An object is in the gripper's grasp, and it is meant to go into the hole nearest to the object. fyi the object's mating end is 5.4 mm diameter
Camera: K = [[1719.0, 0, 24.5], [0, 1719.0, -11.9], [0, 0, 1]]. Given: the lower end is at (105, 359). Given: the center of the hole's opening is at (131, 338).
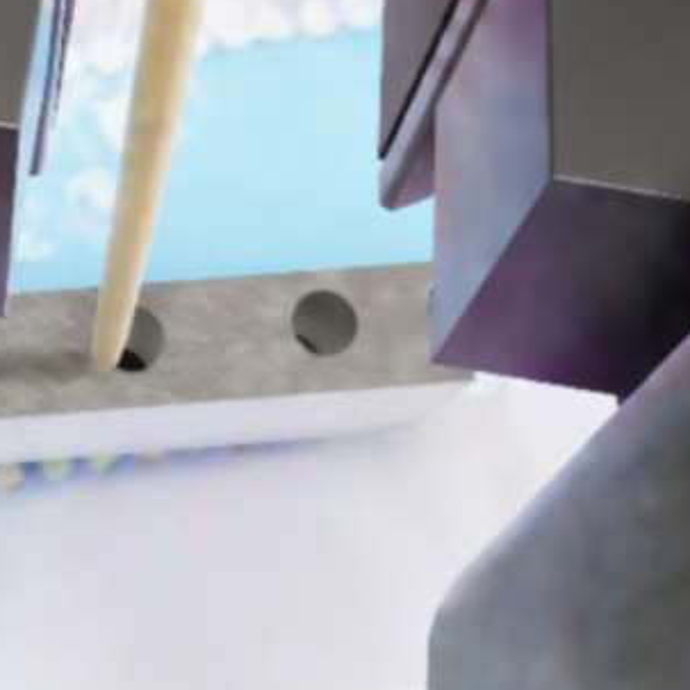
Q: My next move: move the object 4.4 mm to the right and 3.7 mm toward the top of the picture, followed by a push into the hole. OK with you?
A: Not yet. Swing the object's tail end 7° toward the bottom of the picture, pivoting on its lower end. Then make that move, and slide it straight in.
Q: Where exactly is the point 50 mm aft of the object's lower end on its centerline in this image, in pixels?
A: (126, 236)
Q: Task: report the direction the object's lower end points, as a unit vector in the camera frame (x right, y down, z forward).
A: [-0.02, 0.51, 0.86]
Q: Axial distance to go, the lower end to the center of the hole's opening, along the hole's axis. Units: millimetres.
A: Hard to tell from nearly end-on: about 0 to 17 mm. A side view would help.
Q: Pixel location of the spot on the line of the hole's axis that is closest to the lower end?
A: (132, 336)
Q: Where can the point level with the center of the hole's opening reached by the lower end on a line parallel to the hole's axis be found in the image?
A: (104, 361)
